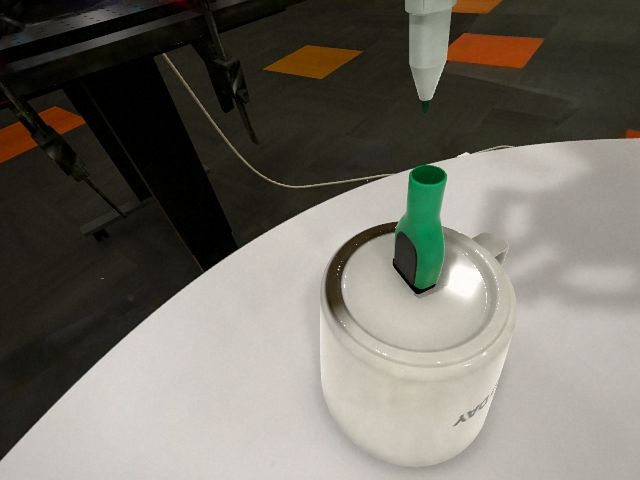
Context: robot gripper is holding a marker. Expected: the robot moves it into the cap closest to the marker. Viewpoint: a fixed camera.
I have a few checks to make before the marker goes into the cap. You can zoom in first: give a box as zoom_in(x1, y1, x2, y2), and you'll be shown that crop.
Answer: zoom_in(310, 0, 580, 270)
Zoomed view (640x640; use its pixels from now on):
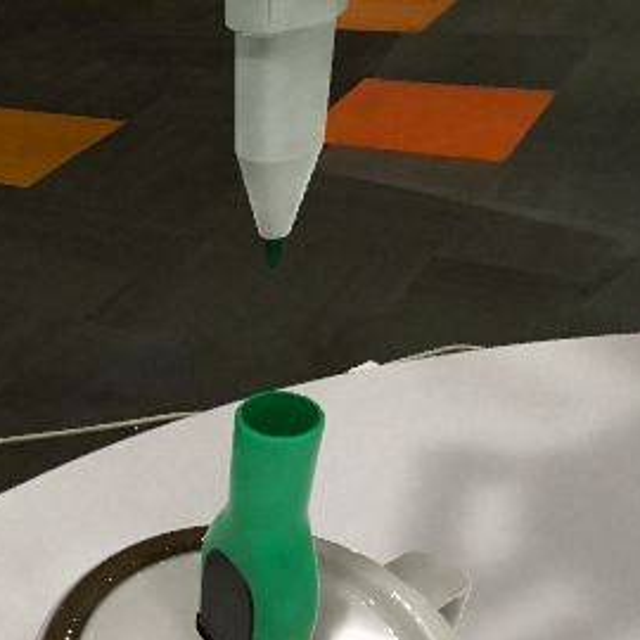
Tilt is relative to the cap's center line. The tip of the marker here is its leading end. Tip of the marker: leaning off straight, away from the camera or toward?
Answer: Away
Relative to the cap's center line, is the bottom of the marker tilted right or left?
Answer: right
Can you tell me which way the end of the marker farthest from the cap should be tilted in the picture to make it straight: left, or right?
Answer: Right
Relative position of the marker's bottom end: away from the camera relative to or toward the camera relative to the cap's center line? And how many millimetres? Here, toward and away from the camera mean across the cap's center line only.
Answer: 2 mm away
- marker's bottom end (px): (272, 275)
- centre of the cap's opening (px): (279, 414)
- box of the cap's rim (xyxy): [241, 393, 319, 437]
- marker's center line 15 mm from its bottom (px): (279, 133)
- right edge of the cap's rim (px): (320, 416)
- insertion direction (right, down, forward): [0.12, 0.69, 0.71]
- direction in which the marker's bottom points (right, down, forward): [0.19, 0.65, 0.74]
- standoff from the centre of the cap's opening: 17 mm
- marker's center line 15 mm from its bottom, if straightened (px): (288, 128)
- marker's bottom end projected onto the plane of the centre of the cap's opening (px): (258, 402)
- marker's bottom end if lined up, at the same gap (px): (297, 285)
